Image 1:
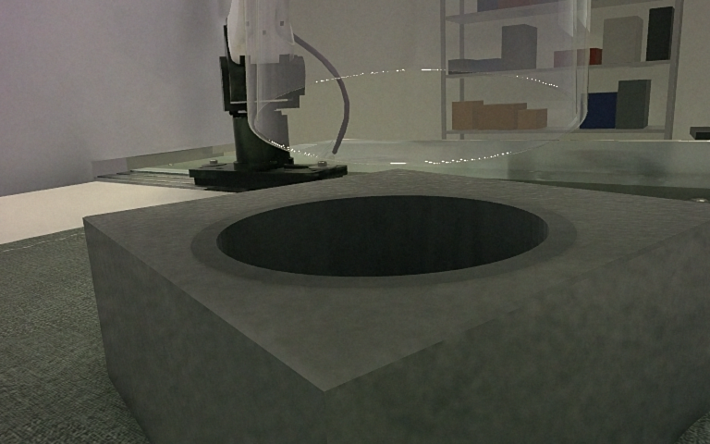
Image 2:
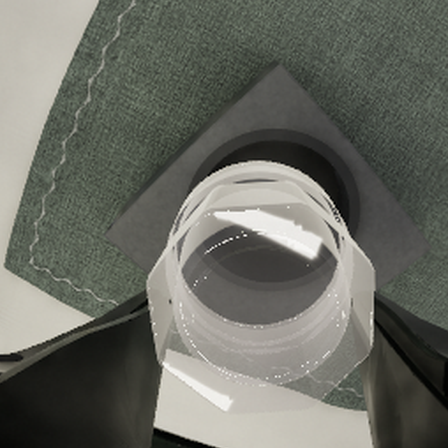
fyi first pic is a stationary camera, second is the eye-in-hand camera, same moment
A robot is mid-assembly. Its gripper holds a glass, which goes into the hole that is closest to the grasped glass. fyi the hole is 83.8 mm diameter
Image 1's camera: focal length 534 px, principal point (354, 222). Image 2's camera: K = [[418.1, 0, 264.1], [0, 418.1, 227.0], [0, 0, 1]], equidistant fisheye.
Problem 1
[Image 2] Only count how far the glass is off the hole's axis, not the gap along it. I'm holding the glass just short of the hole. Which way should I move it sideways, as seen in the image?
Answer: Right.
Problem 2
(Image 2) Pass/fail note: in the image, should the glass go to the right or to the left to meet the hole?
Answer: To the right
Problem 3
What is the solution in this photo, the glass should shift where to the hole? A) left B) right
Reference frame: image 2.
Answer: B
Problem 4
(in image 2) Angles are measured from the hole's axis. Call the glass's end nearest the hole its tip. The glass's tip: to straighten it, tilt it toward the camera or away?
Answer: Toward, by 15°.
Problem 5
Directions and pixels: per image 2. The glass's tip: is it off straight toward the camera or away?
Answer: Away, by 15°.
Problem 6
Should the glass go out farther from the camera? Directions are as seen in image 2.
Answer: No
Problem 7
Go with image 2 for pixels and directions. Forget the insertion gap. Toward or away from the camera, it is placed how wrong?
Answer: Too far away from the camera
